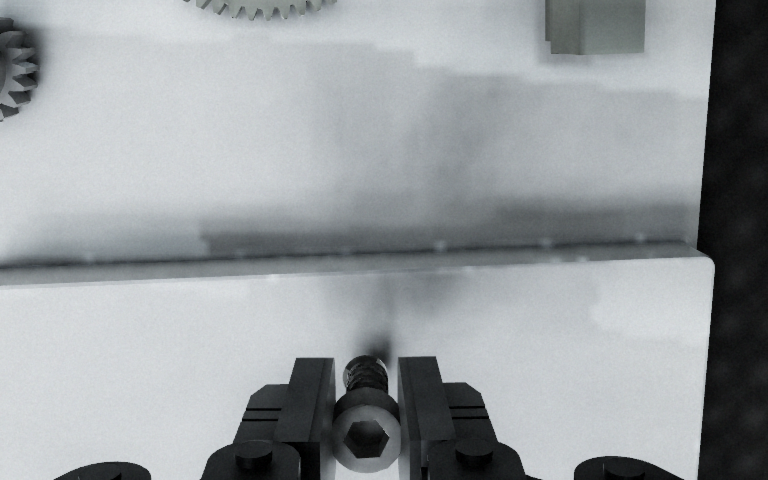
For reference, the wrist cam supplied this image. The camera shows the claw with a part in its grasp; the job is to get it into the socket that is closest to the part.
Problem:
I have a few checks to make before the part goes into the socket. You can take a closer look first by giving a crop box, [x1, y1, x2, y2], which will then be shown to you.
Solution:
[290, 330, 420, 460]
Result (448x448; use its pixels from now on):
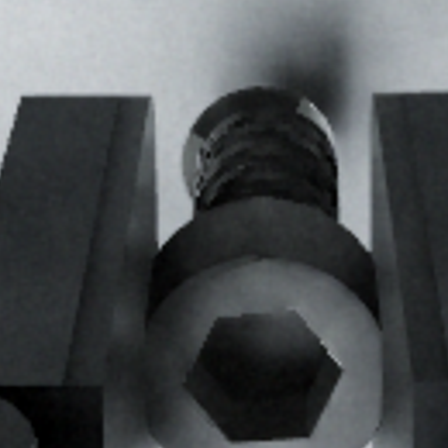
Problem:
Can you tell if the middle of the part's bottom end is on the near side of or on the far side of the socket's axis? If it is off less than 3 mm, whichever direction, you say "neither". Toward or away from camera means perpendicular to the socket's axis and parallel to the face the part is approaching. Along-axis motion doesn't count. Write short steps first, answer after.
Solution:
Leading end at [267, 169], socket at [259, 160]
Gap along the axis ≈ 2.5 mm
Pushed straight in, it lands at [262, 153]
Its miss has a component of 5.6 px to the near side
Scale that way ≈ 15.64 px/mm
Offset = 5.6 / 15.64 = 0.4 mm
Answer: neither
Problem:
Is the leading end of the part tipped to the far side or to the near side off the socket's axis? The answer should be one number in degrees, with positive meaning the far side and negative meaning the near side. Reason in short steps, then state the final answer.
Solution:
Leading end at [267, 169]
20 mm back along its center line: [263, 309]
If it were straight, that would be at [309, 316]
The difference has a component of 18.9 px to the near side
At about 17.59 px/mm, that's 18.9 / 17.59 = 1.1 mm
Its rear end leans asin(1.1 / 20) = 3° that way, so its leading end points to the far side
Answer: 3
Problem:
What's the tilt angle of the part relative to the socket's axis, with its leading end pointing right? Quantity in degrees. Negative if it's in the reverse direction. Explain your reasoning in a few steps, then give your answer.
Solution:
Leading end at [267, 169]
20 mm back along its center line: [263, 309]
If it were straight, that would be at [309, 316]
The difference has a component of 42.1 px left
At about 19.23 px/mm, that's 42.1 / 19.23 = 2.2 mm
Its rear end leans asin(2.2 / 20) = 6° that way, so its leading end points right
Answer: 6
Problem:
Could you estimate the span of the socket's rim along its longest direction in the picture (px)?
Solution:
151 px
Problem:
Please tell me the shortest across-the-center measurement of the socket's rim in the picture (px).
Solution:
139 px
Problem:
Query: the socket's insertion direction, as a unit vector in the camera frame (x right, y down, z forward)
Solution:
[-0.13, -0.23, 0.97]
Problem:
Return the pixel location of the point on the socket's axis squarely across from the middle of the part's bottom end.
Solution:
[264, 176]
